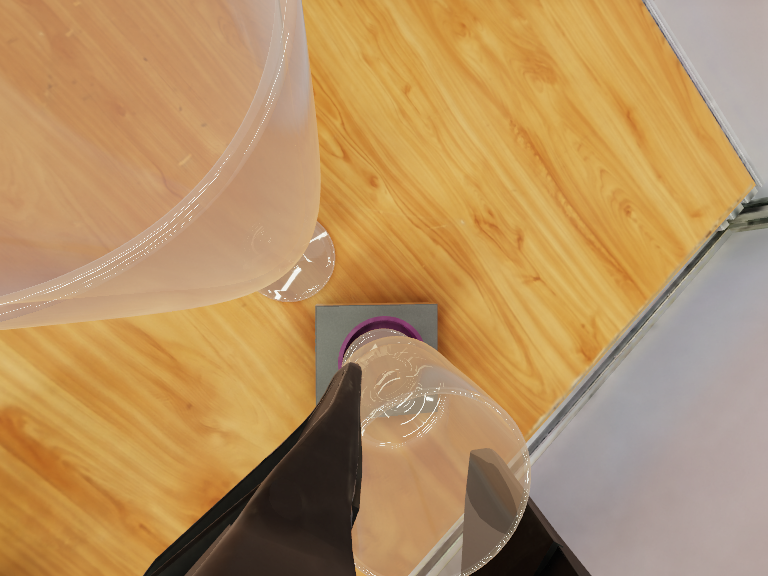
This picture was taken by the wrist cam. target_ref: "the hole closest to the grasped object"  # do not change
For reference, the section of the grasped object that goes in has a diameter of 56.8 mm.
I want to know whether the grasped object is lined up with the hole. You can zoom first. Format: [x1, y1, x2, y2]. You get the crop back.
[270, 266, 580, 576]
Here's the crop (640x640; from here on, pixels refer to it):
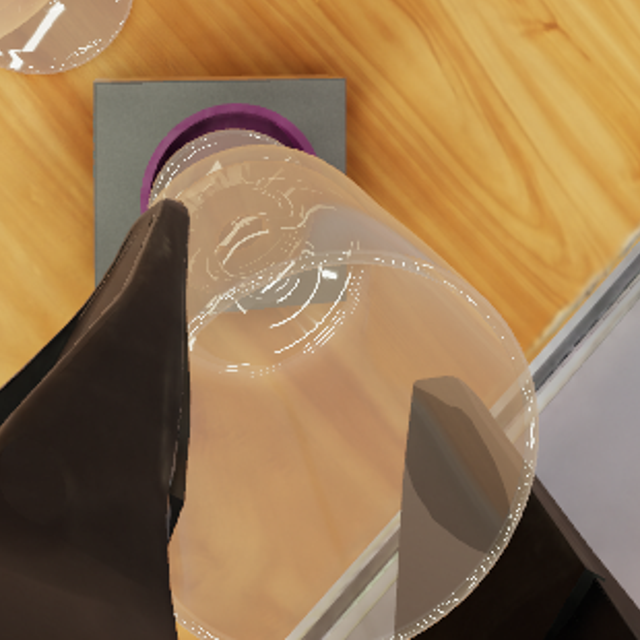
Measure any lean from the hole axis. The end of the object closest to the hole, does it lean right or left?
It leans right.
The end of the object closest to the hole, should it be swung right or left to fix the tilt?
It should be swung left.
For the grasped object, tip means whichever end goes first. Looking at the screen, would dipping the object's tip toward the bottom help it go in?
Yes
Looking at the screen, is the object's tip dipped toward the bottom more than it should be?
No
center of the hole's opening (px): x=234, y=196
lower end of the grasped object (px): x=231, y=209
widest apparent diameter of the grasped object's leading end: 167 px
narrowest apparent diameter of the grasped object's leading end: 157 px
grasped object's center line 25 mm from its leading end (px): x=243, y=238
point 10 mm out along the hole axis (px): x=240, y=204
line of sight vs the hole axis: 18 deg
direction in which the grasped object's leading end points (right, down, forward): [-0.15, -0.07, 0.99]
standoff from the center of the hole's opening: 11.6 mm
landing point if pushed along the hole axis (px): x=225, y=200
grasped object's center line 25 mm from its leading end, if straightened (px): x=246, y=232
